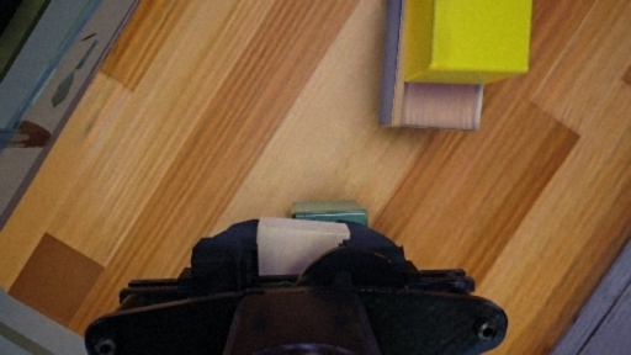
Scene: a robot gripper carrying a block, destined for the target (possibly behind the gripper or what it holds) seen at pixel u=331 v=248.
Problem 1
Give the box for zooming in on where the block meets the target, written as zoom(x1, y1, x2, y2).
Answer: zoom(150, 75, 430, 355)
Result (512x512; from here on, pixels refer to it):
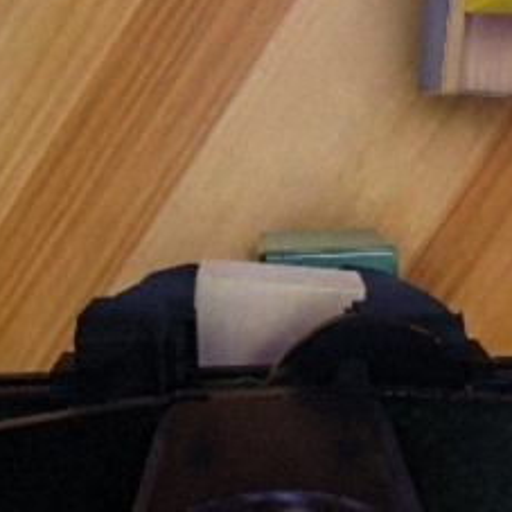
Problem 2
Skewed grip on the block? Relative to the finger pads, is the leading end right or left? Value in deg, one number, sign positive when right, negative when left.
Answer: 0
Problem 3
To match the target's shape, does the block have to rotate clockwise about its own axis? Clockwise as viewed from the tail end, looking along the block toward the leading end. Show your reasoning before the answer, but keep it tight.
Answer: Across its leading end, its midline runs from (194, 332) to (350, 345)
Matched to the target, that would run from (194, 342) to (350, 335)
So it's rolled about 8° clockwise
Final answer: no
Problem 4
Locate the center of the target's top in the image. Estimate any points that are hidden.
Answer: (331, 316)
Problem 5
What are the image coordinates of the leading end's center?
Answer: (272, 339)
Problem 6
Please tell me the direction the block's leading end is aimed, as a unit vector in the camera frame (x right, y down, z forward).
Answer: [-0.05, -0.08, 1.00]
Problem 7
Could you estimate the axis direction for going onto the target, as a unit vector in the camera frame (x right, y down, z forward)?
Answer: [-0.06, -0.09, 0.99]
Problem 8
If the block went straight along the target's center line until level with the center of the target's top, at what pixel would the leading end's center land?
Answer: (270, 313)
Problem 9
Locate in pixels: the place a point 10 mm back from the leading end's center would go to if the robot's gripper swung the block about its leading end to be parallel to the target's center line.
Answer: (273, 354)
